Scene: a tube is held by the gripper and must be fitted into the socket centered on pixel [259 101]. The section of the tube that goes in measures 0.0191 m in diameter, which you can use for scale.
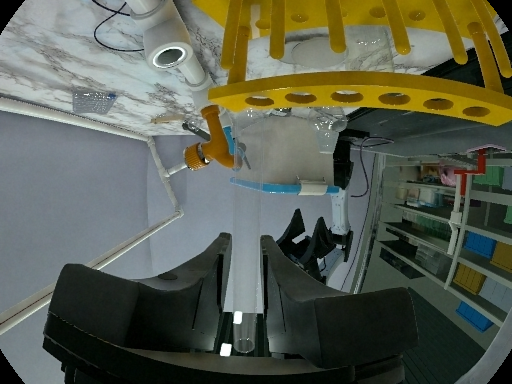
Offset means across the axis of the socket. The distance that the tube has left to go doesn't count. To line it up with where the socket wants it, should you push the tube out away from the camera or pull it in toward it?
Push out
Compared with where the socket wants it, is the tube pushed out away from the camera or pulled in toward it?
Pulled in
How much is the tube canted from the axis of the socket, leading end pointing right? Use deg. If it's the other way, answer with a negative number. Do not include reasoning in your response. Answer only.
-1.2
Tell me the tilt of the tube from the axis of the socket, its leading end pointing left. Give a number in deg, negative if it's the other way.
+1.2
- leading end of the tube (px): (250, 107)
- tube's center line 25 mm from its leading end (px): (249, 143)
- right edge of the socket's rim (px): (274, 102)
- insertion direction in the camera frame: [0.06, -0.99, -0.10]
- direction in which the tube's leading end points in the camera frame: [0.04, -0.99, -0.11]
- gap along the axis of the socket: 9.5 mm
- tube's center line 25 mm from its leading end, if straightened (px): (248, 143)
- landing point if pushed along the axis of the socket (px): (251, 95)
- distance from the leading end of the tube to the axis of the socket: 14.4 mm
